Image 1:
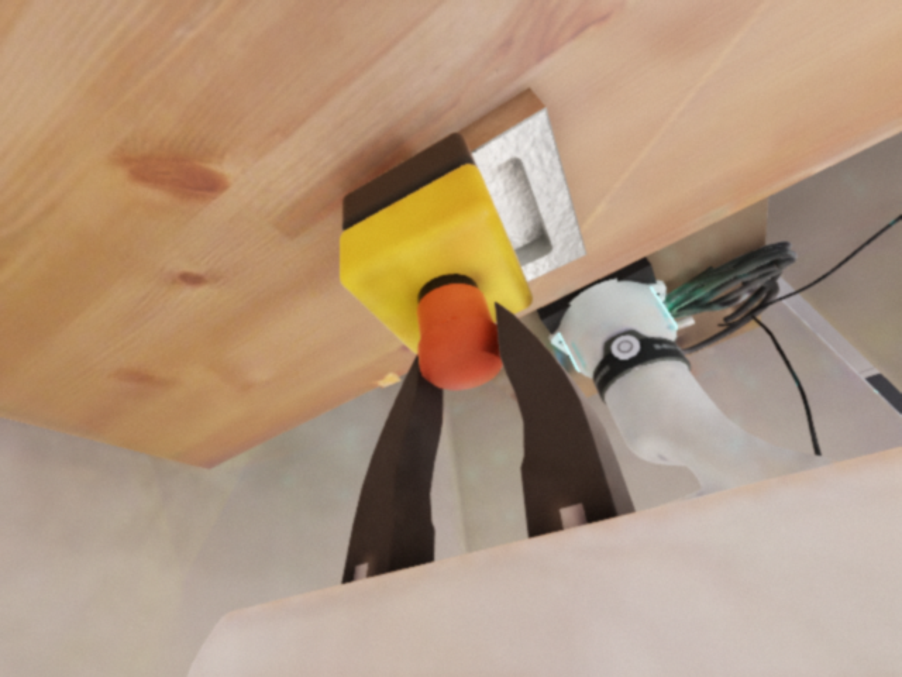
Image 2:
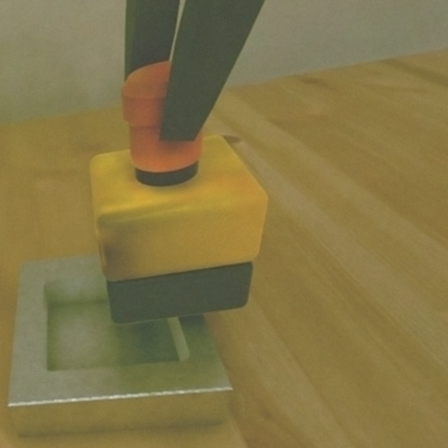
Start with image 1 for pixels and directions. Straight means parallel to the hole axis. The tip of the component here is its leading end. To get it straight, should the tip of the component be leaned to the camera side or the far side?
Lean it 5° to the far side.
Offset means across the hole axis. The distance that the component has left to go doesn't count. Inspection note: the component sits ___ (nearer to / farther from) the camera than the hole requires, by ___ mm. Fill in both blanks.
Nearer to, 31.5 mm
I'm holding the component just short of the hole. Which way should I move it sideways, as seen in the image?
Right.
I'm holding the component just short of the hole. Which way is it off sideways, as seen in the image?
Left.
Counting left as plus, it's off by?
27.8 mm
